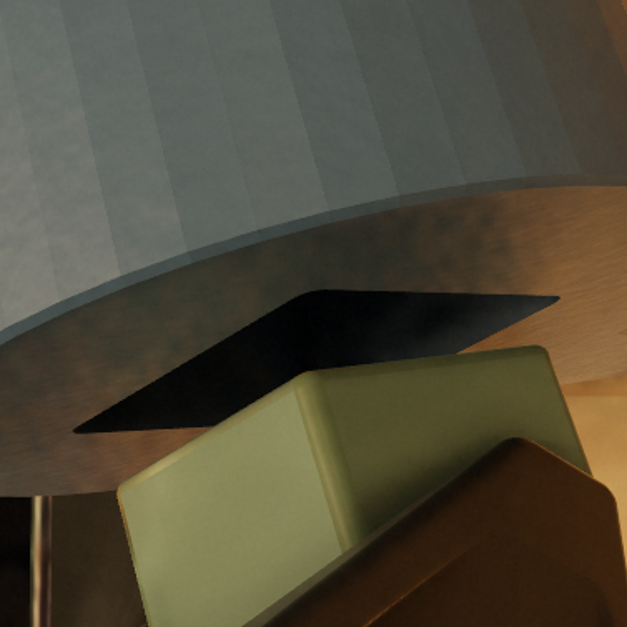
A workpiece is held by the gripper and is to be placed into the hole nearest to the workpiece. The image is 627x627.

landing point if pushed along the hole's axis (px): [317, 370]
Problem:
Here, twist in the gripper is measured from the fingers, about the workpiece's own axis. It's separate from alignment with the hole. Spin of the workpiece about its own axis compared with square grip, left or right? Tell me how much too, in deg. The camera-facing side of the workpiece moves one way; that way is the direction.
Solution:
3.6 deg left
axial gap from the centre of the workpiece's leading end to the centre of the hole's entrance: 4 mm
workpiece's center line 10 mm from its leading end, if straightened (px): [358, 522]
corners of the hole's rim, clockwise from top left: [61, 435], [308, 289], [569, 295], [326, 420]
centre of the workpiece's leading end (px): [328, 412]
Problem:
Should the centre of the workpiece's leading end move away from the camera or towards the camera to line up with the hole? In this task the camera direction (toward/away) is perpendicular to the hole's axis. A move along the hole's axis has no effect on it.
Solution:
towards
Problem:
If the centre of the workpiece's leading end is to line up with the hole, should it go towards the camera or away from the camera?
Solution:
towards
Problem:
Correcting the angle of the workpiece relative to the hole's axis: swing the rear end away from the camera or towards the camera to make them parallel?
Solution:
towards
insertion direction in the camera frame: [-0.26, -0.88, 0.39]
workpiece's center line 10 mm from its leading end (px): [362, 522]
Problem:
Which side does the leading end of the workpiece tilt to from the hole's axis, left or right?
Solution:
left
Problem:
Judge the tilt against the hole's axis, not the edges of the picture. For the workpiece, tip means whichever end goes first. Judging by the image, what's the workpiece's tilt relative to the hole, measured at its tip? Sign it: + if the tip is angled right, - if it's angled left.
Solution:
-1.8°
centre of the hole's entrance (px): [318, 364]
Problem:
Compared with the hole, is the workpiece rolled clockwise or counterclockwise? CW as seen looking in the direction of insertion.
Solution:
counterclockwise
